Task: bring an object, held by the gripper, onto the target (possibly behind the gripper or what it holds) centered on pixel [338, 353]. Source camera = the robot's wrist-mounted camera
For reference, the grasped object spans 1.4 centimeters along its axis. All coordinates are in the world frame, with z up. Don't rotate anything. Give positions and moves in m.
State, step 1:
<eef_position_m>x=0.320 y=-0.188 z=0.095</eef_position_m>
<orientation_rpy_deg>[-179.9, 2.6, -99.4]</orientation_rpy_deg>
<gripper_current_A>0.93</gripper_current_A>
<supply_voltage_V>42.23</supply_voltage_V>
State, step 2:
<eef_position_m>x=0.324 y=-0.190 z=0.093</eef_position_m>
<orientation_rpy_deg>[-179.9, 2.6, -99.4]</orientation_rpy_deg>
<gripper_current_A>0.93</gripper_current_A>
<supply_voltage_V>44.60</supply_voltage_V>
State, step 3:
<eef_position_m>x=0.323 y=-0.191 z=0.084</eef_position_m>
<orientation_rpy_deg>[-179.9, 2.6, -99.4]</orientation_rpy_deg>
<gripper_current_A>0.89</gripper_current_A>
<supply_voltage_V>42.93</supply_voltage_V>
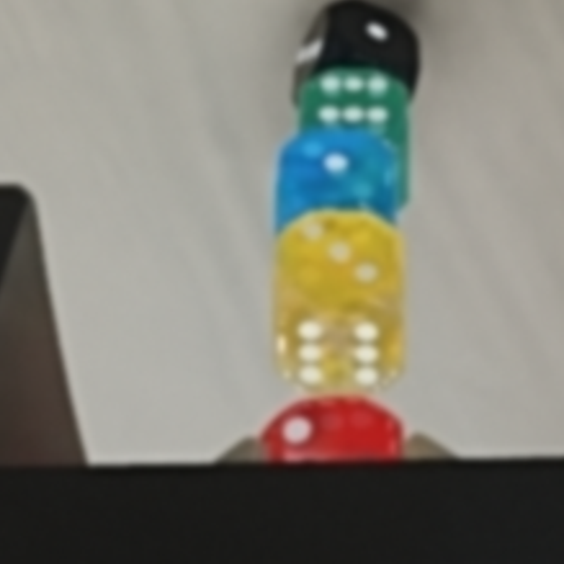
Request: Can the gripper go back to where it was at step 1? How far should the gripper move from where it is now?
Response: x=-0.003 y=0.003 z=0.011
